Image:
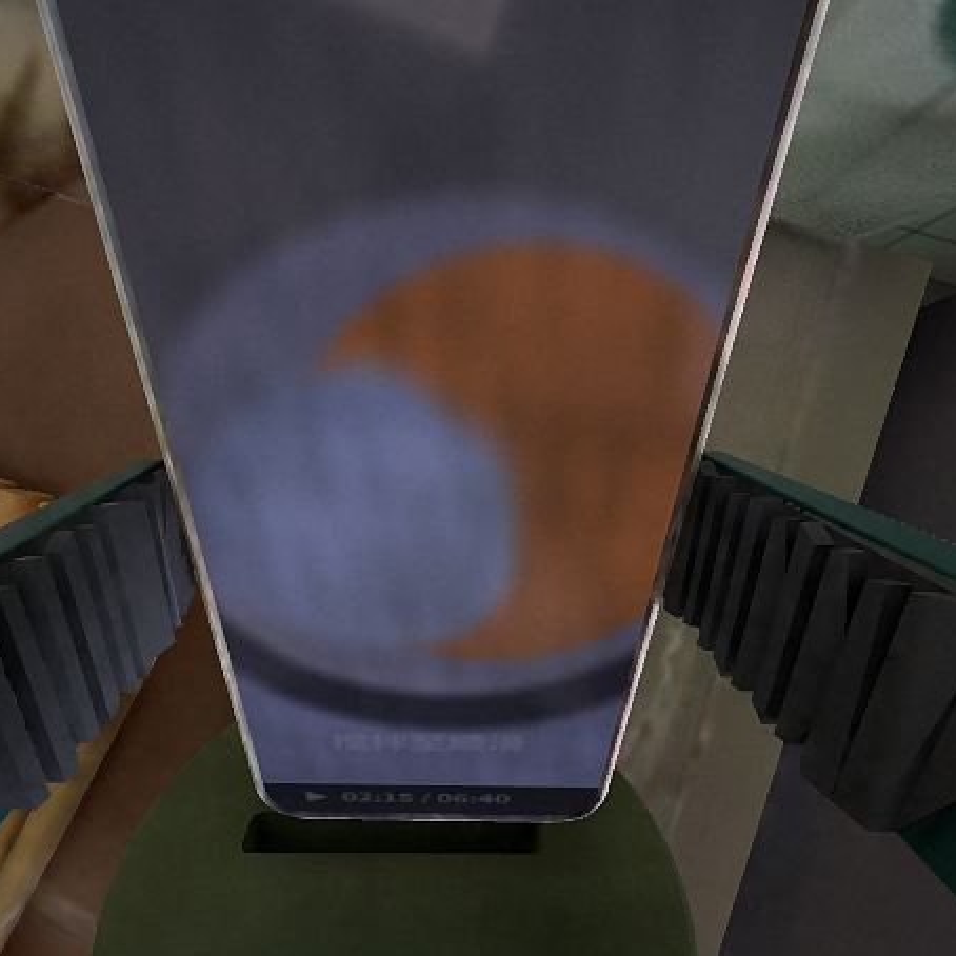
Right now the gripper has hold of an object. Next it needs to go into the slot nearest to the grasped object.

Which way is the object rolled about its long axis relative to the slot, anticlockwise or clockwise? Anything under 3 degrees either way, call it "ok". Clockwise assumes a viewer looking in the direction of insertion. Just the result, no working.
ok

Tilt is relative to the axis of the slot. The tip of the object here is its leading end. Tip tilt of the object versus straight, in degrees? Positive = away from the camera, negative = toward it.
+11°

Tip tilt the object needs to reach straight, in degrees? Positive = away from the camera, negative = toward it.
-11°

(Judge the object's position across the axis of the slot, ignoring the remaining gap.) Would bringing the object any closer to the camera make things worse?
Yes

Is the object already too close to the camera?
Yes
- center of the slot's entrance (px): [392, 831]
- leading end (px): [427, 801]
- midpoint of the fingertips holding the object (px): [424, 528]
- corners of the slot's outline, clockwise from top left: [253, 811], [536, 811], [548, 854], [238, 853]
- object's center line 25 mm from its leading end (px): [427, 731]
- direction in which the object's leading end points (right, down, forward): [0.03, 0.88, 0.48]
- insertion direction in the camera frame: [0.03, 0.95, 0.30]
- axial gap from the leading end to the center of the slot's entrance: 19 mm
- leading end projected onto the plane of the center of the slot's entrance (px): [428, 860]
